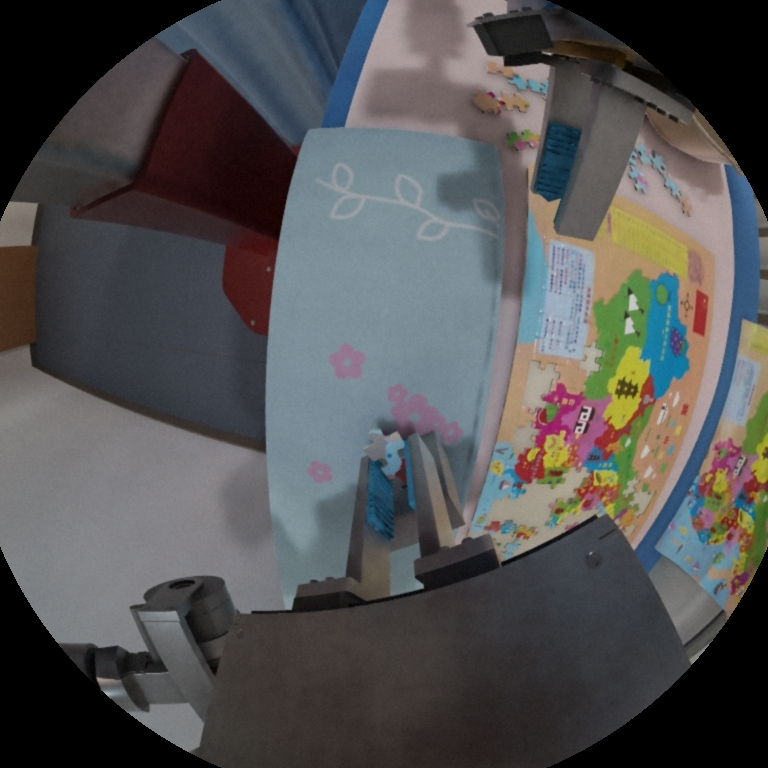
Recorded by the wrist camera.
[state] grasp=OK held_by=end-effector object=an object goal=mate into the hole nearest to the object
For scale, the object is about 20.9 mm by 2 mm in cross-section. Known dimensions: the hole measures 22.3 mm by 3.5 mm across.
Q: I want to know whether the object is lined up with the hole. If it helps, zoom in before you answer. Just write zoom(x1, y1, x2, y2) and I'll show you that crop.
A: zoom(310, 380, 450, 520)
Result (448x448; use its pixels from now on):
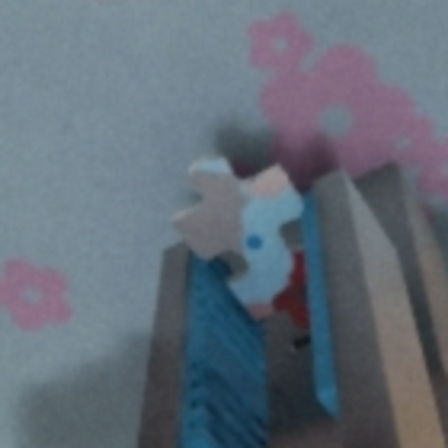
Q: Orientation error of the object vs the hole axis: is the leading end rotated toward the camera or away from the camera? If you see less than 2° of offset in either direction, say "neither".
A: Away
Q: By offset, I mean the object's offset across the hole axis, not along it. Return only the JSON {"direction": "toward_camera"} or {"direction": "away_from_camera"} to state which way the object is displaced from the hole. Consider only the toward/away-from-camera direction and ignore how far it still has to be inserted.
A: {"direction": "toward_camera"}
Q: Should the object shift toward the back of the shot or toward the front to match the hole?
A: Toward the back
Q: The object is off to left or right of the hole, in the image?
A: Left
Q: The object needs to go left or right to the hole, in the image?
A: Right
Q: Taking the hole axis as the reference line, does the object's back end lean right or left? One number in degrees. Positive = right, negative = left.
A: -3.5
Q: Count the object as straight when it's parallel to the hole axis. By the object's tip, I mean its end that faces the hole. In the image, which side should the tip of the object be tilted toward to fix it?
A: Left
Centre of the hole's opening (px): (343, 324)
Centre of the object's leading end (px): (319, 323)
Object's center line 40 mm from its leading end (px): (205, 169)
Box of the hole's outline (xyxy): [290, 296, 397, 352]
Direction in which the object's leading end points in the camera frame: [0.51, 0.79, 0.34]
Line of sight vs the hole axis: 58.4°
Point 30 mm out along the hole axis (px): (268, 201)
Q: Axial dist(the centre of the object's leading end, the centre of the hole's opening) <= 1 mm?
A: No
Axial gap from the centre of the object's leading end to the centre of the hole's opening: 4.6 mm
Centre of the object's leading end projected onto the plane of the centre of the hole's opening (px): (330, 341)
